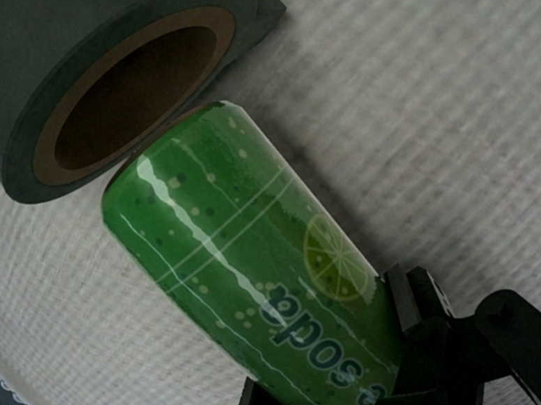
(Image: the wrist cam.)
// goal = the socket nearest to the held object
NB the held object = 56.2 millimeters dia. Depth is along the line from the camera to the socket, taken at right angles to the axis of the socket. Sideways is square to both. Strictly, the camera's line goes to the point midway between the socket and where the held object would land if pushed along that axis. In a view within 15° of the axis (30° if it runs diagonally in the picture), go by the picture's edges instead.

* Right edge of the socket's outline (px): (216, 41)
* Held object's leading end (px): (159, 151)
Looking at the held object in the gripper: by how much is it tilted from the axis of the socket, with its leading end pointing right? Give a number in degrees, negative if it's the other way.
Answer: 1
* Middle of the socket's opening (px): (138, 101)
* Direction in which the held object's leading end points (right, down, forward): [-0.62, -0.76, -0.20]
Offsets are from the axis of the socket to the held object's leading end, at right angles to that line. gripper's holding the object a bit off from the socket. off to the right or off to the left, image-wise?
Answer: to the left
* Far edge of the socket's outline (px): (153, 123)
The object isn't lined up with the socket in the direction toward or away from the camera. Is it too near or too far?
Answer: Too far
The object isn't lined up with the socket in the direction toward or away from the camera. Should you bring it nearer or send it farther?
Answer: Nearer
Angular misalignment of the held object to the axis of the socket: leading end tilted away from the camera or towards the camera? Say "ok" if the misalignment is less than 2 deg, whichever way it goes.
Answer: ok
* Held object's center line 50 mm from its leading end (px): (262, 271)
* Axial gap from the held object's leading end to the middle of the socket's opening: 15 mm
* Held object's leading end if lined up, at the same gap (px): (167, 137)
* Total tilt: 1 deg
